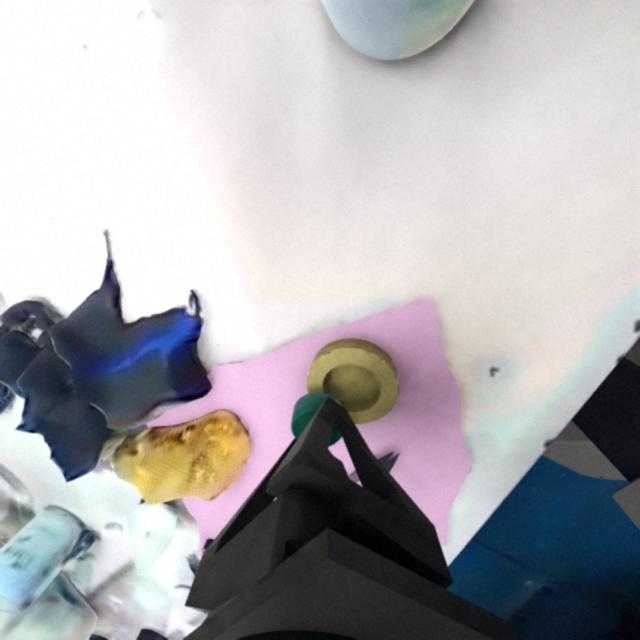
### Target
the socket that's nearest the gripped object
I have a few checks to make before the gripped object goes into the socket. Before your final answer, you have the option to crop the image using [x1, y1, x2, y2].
[200, 290, 420, 510]
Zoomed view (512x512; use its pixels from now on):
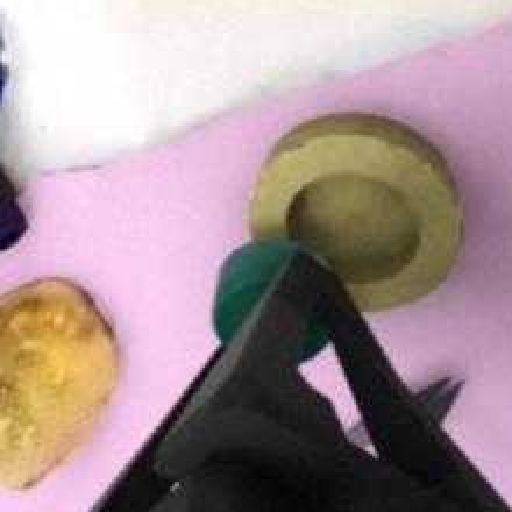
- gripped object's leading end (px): [275, 285]
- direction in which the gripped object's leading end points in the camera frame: [0.03, -0.41, 0.91]
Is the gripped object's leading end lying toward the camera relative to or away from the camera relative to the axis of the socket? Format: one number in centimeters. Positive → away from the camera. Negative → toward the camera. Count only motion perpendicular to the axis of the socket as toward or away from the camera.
2.11
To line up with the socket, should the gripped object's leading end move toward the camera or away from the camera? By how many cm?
2.11 cm toward
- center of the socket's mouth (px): [351, 230]
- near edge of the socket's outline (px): [364, 173]
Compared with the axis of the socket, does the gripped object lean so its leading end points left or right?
left
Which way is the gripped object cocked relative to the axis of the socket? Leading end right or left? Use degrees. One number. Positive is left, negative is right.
8
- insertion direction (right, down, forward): [0.17, -0.39, 0.90]
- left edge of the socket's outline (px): [285, 216]
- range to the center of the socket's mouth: 18.0 cm
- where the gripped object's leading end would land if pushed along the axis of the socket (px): [278, 274]
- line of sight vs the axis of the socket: 38 degrees
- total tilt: 8 degrees
